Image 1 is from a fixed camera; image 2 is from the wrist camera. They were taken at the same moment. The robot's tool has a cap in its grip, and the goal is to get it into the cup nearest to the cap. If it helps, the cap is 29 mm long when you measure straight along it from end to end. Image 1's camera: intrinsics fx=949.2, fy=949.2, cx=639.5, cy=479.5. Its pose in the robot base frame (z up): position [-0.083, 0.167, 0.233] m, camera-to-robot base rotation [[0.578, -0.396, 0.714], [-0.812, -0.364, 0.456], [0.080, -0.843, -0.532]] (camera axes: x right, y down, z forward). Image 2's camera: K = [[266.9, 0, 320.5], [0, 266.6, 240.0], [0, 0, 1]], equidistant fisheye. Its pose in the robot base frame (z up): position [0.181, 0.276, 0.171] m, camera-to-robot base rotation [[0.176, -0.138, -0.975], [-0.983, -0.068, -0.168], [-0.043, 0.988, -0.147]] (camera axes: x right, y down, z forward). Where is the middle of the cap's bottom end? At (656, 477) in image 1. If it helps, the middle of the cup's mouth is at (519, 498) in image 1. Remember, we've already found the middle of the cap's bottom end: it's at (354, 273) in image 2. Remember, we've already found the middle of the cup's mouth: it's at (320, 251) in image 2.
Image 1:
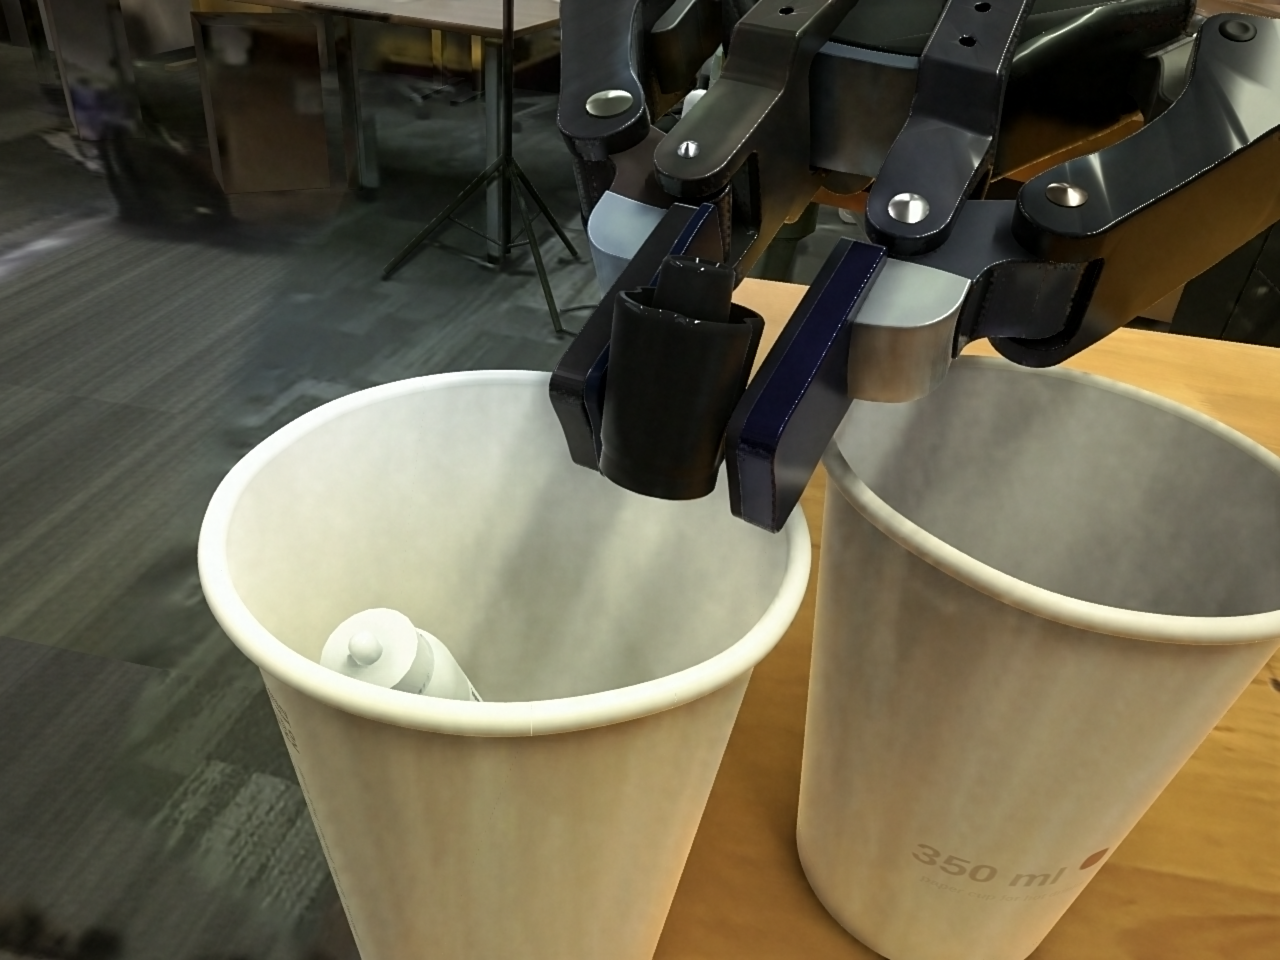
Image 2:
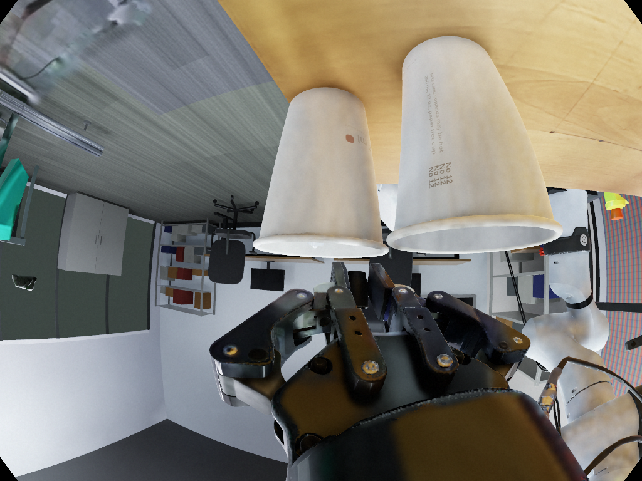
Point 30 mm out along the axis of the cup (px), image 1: (522, 311)
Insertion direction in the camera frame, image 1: [-0.08, 0.84, 0.53]
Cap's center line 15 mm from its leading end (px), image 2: (354, 295)
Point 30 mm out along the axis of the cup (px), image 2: (318, 297)
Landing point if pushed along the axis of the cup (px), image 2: (355, 253)
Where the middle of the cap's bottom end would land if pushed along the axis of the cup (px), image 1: (648, 557)

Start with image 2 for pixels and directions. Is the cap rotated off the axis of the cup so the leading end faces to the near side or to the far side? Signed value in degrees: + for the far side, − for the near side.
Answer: 12

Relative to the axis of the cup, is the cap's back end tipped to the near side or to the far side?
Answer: Near side

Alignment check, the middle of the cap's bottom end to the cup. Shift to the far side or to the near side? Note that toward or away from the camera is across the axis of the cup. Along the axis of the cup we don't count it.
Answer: Near side

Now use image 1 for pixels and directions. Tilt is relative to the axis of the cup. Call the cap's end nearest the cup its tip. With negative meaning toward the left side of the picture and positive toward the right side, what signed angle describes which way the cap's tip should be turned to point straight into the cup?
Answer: +6°

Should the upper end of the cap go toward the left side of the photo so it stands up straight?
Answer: Yes
